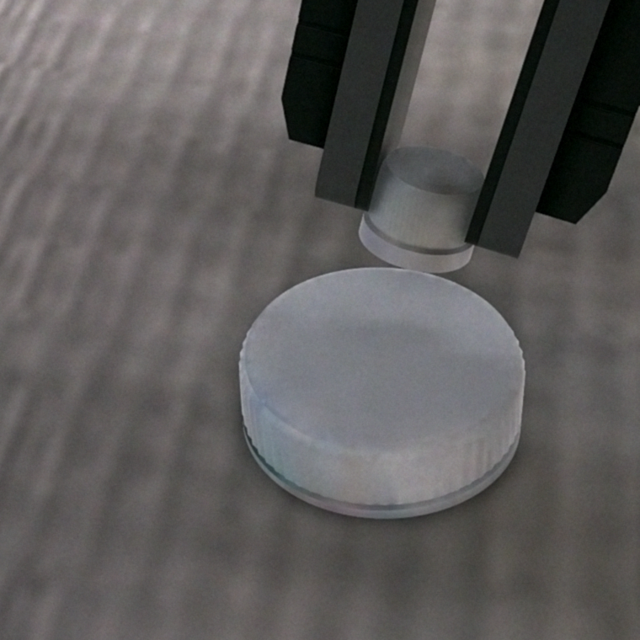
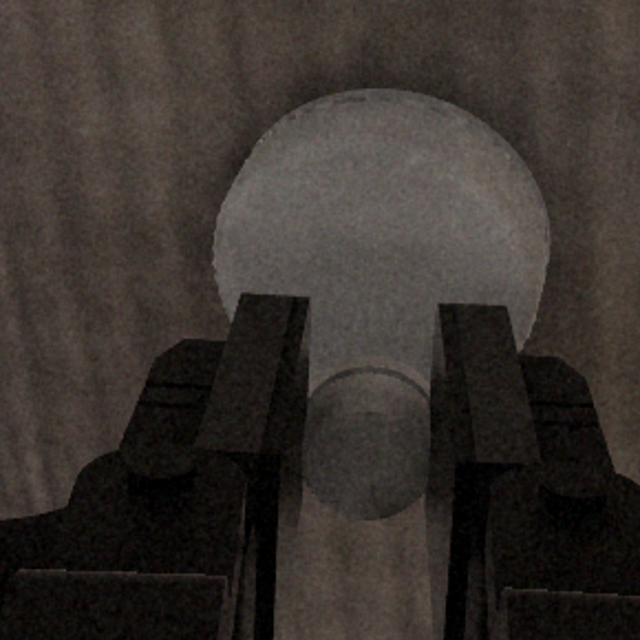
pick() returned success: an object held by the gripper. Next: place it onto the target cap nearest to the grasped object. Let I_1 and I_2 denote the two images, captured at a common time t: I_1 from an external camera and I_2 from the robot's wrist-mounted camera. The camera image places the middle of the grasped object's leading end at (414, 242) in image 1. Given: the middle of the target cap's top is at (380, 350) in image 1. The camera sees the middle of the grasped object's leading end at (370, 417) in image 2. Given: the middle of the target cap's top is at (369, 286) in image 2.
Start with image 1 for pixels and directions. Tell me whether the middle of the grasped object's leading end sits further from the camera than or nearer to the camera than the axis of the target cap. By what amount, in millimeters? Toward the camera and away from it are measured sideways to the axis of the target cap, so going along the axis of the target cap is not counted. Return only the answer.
2.7 mm nearer

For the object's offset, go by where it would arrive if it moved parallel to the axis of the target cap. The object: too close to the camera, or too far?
Too close

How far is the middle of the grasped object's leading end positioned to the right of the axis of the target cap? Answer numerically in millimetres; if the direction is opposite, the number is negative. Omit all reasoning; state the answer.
4.0

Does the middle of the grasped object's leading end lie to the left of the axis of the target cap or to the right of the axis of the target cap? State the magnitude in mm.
4.0 mm right

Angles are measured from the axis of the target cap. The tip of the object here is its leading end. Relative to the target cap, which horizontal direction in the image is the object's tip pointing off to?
Left

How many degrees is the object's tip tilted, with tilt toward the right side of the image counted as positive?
-11°

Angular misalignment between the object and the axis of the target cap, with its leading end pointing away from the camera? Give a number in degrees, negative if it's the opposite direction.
-8

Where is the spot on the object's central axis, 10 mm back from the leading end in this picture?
(433, 172)

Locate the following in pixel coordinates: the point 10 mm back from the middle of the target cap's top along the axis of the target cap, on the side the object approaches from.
(381, 294)

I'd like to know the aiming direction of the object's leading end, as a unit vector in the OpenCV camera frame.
[-0.12, 0.81, 0.57]

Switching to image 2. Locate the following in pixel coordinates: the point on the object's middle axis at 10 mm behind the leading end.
(366, 465)

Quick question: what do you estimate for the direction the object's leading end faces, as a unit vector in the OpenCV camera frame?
[0.01, -0.30, 0.95]

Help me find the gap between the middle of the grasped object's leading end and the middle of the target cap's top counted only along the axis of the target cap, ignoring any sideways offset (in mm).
21.0

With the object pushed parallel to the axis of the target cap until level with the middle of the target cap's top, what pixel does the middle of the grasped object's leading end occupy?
(406, 305)

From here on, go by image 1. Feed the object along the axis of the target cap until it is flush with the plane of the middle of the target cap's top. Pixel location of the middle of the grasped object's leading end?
(409, 365)

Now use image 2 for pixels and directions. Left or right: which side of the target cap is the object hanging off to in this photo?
right

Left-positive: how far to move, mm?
4.7 mm
